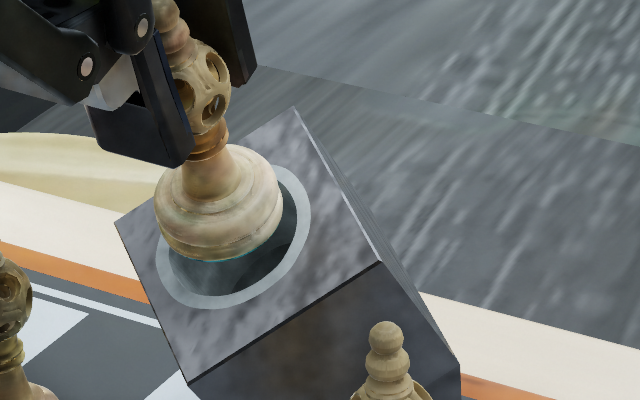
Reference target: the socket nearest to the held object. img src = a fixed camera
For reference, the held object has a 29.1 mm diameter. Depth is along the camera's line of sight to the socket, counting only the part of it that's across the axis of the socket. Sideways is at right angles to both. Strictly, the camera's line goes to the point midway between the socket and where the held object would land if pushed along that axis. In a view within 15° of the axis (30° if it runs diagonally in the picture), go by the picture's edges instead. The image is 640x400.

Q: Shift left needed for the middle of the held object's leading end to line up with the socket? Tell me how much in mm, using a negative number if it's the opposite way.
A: 1.0

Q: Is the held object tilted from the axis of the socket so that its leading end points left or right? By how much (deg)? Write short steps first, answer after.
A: Leading end at (222, 216)
50 mm back along its center line: (175, 64)
If it were straight, that would be at (119, 94)
The difference has a component of 62.0 px right
At about 4.68 px/mm, that's 62.0 / 4.68 = 13.2 mm
Its tail end leans asin(13.2 / 50) = 15° that way, so its leading end points left
=> Left, 15°

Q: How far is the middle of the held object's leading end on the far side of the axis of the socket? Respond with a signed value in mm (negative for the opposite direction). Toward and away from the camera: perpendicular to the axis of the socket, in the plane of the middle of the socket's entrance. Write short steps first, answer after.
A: Leading end at (222, 216), socket at (232, 234)
Gap along the axis ≈ 5.4 mm
Pushed straight in, it lands at (233, 228)
Its miss has a component of 3.9 px farther from the camera
Scale that way ≈ 3.16 px/mm
Offset = 3.9 / 3.16 = 1.2 mm
=> 1.2

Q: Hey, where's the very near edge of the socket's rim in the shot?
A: (267, 275)

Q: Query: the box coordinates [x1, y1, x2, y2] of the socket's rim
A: [169, 175, 297, 295]

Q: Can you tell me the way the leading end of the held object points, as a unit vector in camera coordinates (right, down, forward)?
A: [0.17, 0.66, 0.73]

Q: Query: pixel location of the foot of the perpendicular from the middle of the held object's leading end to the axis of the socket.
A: (222, 222)

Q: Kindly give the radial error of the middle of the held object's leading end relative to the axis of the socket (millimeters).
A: 1.6 mm
